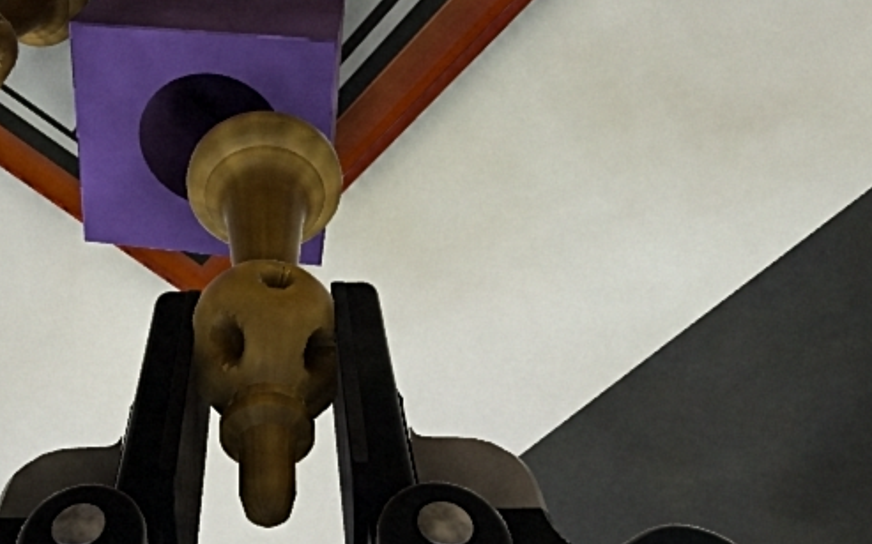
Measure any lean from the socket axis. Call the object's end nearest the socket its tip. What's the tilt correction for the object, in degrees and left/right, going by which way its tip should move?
9° right
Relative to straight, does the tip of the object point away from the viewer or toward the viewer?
toward
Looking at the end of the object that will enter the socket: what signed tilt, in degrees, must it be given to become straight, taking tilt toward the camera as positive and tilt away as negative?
-2°
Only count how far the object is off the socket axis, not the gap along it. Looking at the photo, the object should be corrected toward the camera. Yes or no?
No
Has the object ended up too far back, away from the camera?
No
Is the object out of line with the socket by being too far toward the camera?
Yes
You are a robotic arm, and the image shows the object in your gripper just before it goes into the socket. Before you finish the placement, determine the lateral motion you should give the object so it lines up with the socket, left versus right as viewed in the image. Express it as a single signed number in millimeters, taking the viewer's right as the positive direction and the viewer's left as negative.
-12 mm
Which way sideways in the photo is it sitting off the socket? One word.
right
